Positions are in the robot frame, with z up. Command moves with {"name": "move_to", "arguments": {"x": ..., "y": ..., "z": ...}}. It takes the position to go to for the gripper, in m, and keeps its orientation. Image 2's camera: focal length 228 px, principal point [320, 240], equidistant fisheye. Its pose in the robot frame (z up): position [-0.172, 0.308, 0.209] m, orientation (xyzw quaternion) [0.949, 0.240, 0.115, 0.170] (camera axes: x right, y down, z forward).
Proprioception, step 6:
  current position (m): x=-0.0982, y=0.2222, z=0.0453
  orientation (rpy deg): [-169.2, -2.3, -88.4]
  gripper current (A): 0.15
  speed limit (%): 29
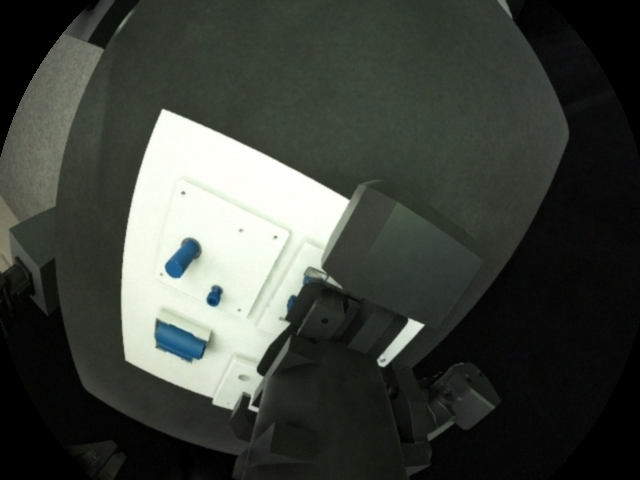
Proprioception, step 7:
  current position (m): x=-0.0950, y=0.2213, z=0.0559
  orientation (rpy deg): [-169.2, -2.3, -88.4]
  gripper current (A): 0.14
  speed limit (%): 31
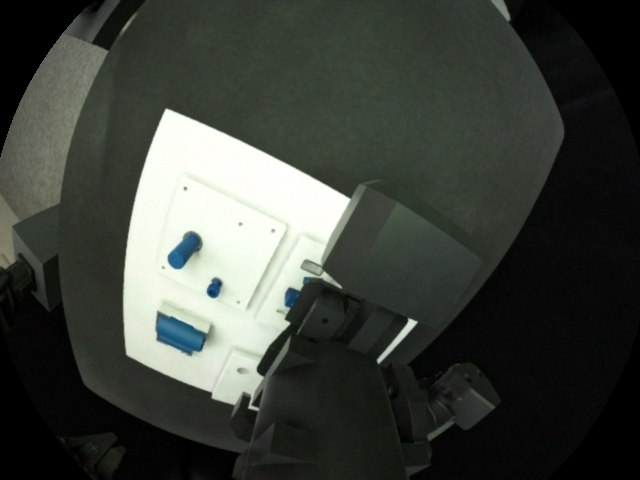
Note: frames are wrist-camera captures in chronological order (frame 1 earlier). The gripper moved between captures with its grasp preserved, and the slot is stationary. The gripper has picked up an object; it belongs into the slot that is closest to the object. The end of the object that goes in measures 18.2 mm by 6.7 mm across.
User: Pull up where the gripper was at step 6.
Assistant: x=-0.0982, y=0.2222, z=0.0453
